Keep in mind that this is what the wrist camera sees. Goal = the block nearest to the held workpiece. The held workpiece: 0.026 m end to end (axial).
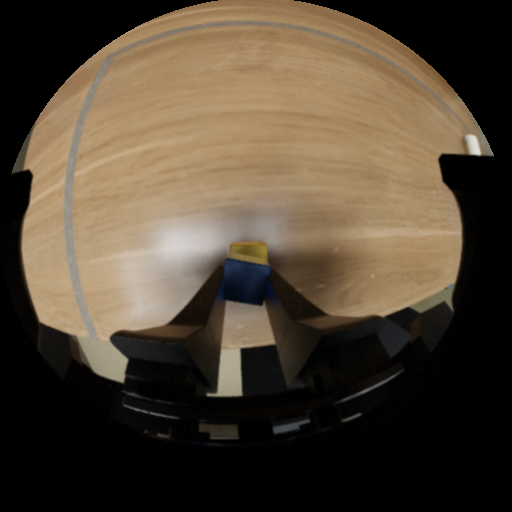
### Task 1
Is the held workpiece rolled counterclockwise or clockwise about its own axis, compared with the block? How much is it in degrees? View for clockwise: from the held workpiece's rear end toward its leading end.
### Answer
clockwise, 13 degrees
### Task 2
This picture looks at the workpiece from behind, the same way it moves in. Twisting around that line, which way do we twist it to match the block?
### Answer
Counterclockwise.
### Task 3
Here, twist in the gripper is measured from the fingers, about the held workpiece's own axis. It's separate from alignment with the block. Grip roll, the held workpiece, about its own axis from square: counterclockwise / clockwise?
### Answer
clockwise
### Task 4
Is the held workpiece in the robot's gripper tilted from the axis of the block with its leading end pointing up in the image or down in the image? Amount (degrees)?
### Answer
down, 1 degree
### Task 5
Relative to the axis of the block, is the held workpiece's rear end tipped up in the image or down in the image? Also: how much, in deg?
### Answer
up, 1 degree
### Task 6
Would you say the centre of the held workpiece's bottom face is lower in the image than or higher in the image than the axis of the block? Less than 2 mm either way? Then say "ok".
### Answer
lower
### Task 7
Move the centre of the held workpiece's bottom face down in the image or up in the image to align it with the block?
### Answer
up
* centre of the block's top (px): (249, 263)
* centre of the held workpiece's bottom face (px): (243, 272)
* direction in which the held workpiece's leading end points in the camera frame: [-0.10, -0.15, 0.98]
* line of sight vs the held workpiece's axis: 14 degrees
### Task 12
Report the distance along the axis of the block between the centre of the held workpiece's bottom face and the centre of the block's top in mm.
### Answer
Unclear from nearly end-on: about 0 to 14 mm. A look from the side would settle it.
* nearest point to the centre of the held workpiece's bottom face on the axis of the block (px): (250, 265)
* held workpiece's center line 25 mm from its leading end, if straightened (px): (244, 283)
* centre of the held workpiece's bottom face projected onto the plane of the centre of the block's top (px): (243, 269)
